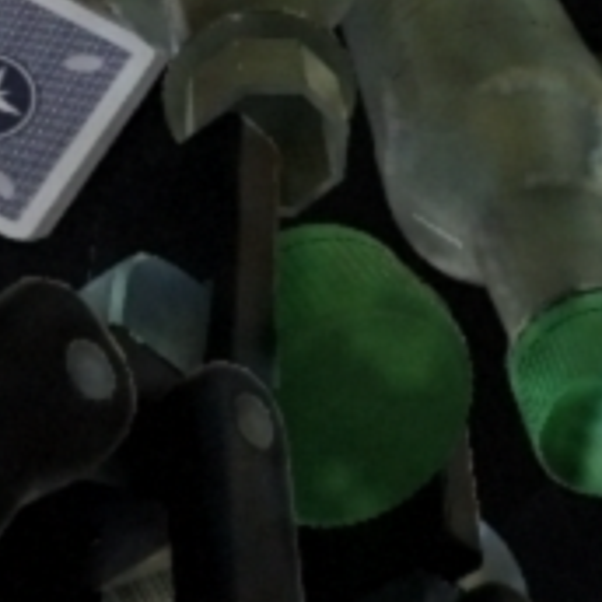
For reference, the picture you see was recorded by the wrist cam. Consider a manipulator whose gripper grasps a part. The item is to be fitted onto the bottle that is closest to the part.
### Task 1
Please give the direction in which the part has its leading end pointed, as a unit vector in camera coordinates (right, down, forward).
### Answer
[-0.37, -0.28, 0.89]
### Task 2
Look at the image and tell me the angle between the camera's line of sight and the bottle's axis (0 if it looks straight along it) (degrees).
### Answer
33°
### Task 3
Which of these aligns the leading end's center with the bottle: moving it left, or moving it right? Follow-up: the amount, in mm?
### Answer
0.0 mm
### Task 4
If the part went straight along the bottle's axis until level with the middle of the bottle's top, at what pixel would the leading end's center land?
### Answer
(269, 150)
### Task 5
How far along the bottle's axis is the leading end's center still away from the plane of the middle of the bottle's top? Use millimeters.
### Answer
36.8 mm
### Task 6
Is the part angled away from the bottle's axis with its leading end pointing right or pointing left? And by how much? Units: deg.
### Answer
Left, 15°
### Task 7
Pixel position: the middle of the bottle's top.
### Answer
(269, 150)
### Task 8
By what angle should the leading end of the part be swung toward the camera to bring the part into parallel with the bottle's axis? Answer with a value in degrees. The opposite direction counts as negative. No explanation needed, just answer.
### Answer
+7
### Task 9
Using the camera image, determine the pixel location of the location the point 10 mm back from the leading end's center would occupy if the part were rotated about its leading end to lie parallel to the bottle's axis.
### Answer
(312, 402)
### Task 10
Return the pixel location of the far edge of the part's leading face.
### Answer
(322, 438)
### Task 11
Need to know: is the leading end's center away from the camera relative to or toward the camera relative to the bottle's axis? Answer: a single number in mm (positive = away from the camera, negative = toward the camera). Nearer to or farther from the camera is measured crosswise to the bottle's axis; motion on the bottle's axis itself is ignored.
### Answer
-0.1
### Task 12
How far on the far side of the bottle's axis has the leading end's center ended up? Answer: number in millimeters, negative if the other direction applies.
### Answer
-0.1
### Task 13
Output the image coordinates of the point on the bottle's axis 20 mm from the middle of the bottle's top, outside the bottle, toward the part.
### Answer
(285, 244)
